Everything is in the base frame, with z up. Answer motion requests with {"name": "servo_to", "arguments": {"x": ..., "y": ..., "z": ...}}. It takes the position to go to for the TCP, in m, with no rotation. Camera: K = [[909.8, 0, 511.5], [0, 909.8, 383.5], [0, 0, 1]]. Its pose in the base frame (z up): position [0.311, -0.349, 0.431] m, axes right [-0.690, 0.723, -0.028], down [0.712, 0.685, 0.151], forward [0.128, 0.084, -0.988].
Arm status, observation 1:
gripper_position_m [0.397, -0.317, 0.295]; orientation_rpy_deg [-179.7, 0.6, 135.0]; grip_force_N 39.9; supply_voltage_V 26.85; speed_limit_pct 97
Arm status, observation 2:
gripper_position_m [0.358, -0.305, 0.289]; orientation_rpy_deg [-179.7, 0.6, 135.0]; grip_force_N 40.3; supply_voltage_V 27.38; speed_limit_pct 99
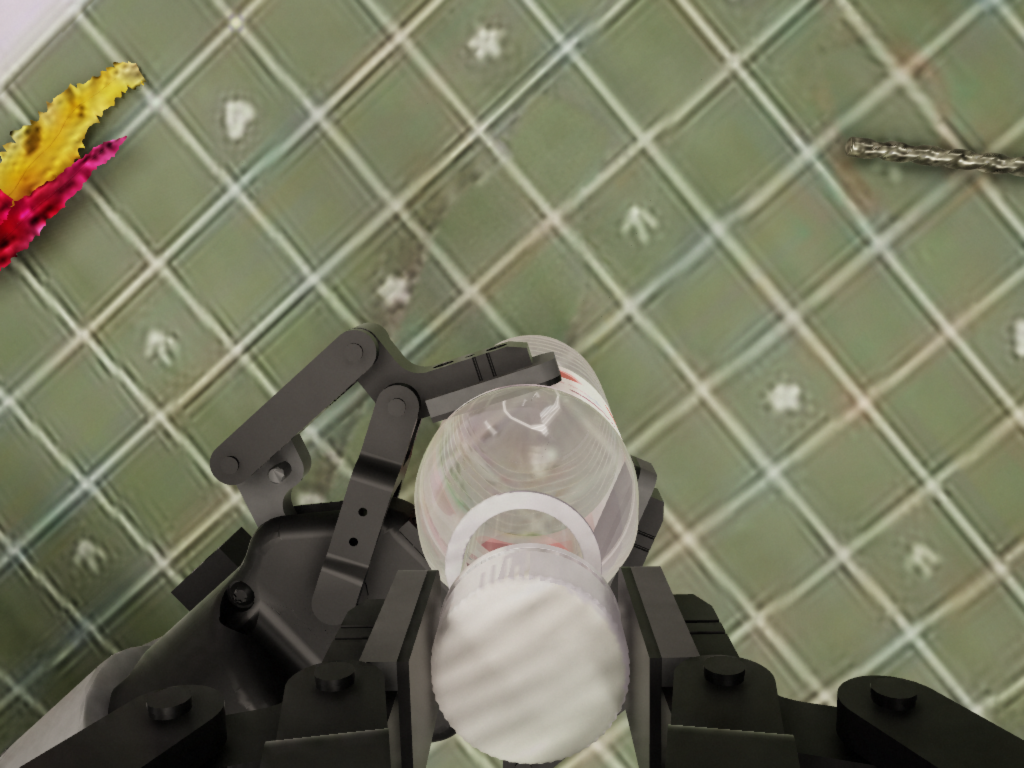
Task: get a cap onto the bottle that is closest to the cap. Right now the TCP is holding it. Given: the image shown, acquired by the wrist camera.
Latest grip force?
40.3 N

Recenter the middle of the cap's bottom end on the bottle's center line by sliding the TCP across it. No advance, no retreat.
{"name": "servo_to", "arguments": {"x": 0.361, "y": -0.305, "z": 0.289}}
